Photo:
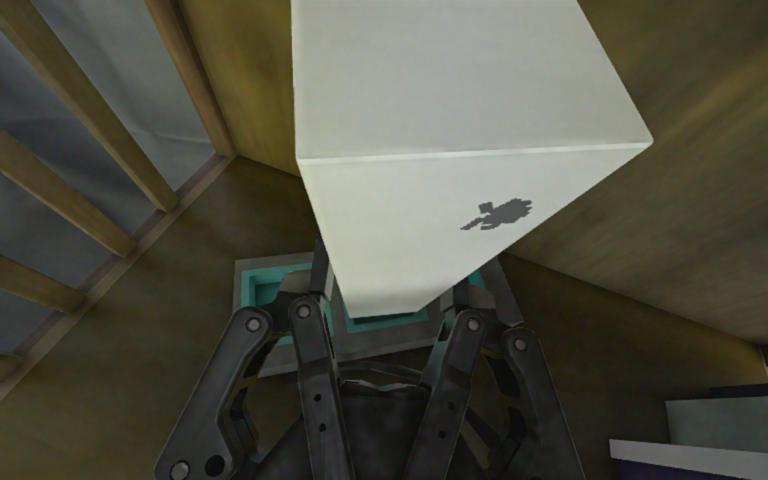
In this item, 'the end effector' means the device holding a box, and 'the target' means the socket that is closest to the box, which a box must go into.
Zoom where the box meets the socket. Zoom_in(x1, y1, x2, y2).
zoom_in(170, 80, 530, 440)
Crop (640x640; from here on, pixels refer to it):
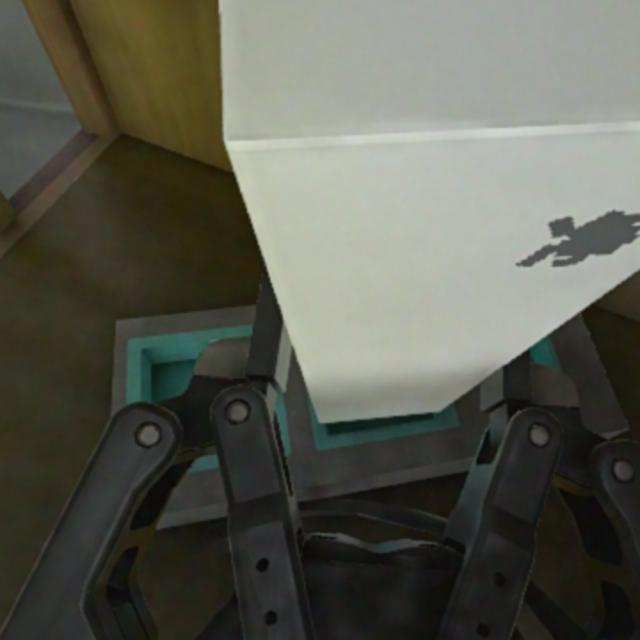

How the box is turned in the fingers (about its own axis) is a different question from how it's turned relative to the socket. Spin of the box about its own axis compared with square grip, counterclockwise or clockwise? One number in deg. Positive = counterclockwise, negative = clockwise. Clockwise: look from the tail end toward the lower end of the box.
10

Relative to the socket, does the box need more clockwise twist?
No.

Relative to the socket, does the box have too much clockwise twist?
Yes.

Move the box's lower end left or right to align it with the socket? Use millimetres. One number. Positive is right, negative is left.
2.2

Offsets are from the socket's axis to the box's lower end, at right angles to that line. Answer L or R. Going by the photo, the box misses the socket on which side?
L

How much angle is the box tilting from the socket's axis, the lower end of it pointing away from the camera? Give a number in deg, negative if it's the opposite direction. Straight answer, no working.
10

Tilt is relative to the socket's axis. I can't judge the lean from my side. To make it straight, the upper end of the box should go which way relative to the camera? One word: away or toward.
away
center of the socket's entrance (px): (375, 371)
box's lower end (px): (373, 359)
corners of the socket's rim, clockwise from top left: (309, 328), (418, 315), (444, 416), (324, 436)
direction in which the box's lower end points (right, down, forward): [-0.07, 0.36, 0.93]
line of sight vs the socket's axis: 22°
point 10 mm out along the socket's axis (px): (378, 361)
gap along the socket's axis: 10.6 mm
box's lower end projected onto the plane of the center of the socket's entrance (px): (370, 369)
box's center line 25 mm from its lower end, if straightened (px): (380, 331)
